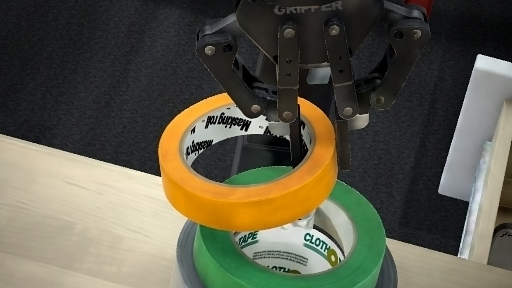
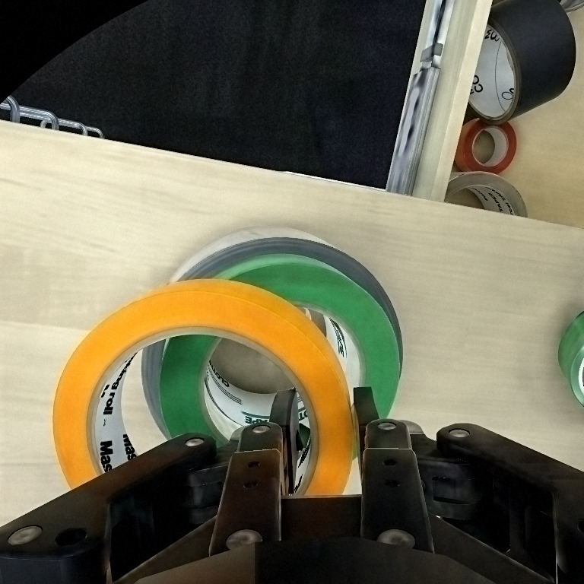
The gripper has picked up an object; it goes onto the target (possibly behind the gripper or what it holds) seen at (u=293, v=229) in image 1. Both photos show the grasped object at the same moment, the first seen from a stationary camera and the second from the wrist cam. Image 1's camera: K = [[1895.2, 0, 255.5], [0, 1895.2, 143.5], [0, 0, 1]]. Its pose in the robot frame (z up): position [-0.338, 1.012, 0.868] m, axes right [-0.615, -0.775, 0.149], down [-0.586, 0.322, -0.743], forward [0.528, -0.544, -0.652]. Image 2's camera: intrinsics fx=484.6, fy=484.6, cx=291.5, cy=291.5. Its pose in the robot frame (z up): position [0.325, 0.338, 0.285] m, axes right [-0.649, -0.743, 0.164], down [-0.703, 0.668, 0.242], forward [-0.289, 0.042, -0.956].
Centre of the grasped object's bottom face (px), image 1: (250, 173)
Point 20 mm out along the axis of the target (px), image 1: (298, 206)
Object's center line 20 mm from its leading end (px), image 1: (247, 148)
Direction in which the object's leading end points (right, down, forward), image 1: [0.08, 0.78, 0.62]
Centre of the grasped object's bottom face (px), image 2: (215, 410)
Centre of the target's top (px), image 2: (284, 385)
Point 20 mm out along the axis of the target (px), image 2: (291, 404)
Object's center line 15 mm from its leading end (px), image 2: (206, 429)
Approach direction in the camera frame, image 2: [-0.16, -0.24, 0.96]
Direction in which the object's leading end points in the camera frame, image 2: [0.06, -0.21, 0.98]
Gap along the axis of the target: 34 mm
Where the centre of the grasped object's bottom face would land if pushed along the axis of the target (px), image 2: (214, 375)
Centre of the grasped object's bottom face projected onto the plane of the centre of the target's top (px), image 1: (241, 214)
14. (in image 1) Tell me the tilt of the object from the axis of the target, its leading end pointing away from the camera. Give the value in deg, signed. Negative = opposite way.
-1
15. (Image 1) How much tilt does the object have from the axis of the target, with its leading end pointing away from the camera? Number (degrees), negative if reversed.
-1
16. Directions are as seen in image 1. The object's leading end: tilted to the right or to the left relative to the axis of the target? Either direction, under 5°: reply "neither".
Right
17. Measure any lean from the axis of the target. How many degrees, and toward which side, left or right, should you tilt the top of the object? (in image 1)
13 degrees, right
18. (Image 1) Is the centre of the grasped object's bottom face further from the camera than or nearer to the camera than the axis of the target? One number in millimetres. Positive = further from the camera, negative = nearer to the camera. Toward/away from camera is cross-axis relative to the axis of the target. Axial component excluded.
4
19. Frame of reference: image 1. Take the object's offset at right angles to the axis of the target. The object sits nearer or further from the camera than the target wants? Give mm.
Further, 4 mm.
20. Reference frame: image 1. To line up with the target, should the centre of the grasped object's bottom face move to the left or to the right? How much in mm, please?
Right, 33 mm
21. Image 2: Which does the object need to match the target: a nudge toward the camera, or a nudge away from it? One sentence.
It needs a nudge away from the camera.
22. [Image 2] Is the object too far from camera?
No
